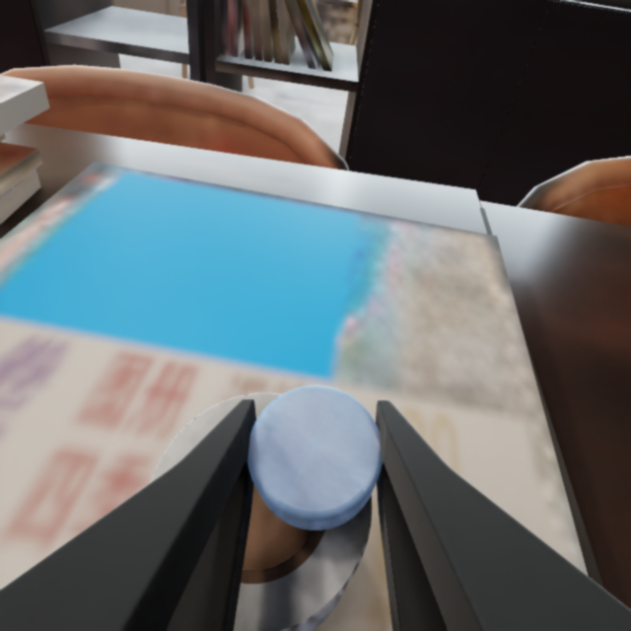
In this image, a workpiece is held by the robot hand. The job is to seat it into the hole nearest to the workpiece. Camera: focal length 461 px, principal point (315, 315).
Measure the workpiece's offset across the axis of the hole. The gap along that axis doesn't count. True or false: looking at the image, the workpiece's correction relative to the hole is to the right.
False

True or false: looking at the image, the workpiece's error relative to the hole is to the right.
True

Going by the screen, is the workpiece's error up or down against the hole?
The error is up on the screen.

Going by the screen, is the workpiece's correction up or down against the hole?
The correction is down on the screen.
